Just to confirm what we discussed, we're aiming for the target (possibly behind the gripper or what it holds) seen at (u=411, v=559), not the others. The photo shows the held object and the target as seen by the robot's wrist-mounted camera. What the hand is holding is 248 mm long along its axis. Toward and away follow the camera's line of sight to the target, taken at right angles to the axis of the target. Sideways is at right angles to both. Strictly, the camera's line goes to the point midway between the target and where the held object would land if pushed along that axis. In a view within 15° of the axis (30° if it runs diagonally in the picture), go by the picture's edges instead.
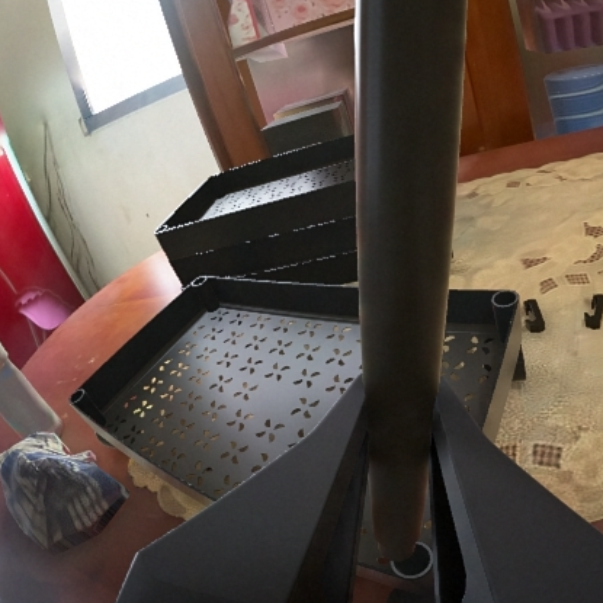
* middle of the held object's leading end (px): (396, 546)
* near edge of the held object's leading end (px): (406, 559)
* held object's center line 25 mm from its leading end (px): (397, 520)
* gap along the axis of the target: 11 mm
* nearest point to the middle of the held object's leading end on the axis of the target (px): (404, 550)
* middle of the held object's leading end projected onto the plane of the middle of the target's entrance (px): (404, 555)
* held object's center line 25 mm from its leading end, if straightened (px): (377, 522)
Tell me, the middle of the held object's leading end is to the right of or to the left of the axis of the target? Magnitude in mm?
left, 2 mm
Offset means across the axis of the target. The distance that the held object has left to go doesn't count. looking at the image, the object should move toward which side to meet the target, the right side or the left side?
the right side
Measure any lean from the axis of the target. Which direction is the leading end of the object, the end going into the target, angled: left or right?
left
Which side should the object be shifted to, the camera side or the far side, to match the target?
The camera side, 3 mm.
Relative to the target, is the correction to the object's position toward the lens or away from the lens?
Toward the lens
